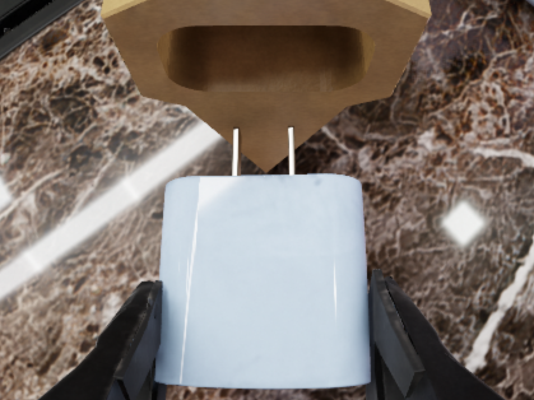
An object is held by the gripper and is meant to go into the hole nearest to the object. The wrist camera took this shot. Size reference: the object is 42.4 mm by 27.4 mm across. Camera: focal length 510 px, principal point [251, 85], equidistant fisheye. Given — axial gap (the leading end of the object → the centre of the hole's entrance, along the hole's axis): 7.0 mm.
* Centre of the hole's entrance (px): [266, 62]
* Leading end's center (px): [264, 130]
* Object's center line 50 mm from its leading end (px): [263, 348]
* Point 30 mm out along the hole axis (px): [265, 207]
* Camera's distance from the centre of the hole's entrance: 10.5 cm
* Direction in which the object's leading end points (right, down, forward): [0.01, -0.87, 0.49]
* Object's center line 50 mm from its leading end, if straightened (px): [262, 347]
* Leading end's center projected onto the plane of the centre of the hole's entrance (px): [264, 103]

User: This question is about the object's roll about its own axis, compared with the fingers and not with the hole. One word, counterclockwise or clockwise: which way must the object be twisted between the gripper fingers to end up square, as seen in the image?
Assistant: clockwise

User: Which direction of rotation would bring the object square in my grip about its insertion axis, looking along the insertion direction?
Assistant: Clockwise

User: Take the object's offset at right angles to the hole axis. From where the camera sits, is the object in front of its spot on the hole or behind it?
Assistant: behind

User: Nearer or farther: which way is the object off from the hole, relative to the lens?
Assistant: Farther

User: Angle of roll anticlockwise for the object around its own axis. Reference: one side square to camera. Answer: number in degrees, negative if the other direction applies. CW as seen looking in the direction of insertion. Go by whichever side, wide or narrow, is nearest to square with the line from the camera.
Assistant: +3

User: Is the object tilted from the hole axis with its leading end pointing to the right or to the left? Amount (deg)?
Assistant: 0°

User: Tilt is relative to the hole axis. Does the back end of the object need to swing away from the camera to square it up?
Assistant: Yes

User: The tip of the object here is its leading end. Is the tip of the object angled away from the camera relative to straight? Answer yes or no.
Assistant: yes

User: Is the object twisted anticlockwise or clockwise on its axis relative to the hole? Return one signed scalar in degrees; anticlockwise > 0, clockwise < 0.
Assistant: +3
